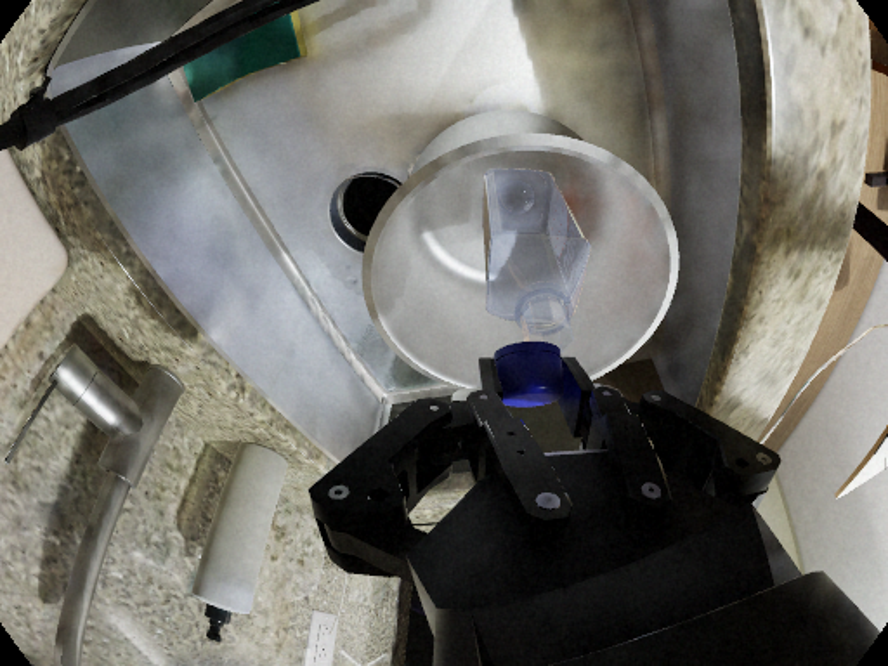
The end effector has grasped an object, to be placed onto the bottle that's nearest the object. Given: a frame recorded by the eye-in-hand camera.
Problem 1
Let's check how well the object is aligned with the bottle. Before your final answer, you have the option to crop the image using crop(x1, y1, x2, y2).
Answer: crop(460, 260, 640, 440)
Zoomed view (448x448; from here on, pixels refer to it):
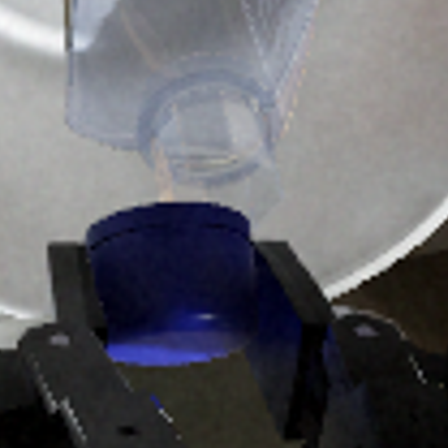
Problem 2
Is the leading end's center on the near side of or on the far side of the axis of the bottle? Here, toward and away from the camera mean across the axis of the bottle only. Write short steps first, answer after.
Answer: Leading end at (167, 234), bottle at (223, 199)
Gap along the axis ≈ 11.6 mm
Pushed straight on, it lands at (161, 191)
Its miss has a component of 18.3 px to the near side
Scale that way ≈ 3.55 px/mm
Offset = 18.3 / 3.55 = 5.2 mm
Answer: near side
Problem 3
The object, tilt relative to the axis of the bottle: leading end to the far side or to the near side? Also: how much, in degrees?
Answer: near side, 21°
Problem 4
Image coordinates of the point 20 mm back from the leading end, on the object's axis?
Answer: (174, 338)
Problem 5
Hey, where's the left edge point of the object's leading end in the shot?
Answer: (84, 243)
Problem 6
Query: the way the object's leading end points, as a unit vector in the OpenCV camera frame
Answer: [0.01, -0.91, 0.42]
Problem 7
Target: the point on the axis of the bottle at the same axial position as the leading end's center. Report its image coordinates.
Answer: (231, 242)
